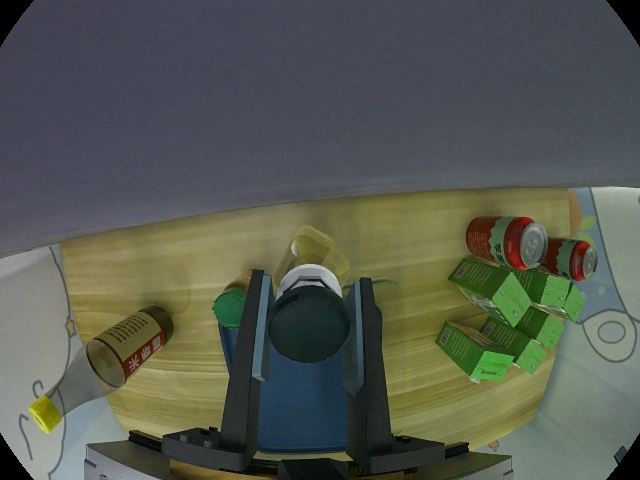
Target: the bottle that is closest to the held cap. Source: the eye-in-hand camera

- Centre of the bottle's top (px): [309, 304]
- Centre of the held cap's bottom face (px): [309, 321]
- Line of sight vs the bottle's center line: 20 degrees
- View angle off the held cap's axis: 28 degrees
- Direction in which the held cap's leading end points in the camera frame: [-0.06, -0.17, 0.98]
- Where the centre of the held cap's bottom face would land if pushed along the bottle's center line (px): [309, 304]
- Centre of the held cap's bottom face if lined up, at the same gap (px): [308, 321]
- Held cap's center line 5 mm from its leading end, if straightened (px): [308, 326]
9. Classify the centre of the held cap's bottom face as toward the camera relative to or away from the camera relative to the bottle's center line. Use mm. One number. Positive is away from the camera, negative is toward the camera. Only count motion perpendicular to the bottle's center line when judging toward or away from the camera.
0
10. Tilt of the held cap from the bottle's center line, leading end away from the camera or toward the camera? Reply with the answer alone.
Toward
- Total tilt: 4 degrees
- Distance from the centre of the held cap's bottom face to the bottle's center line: 0 mm
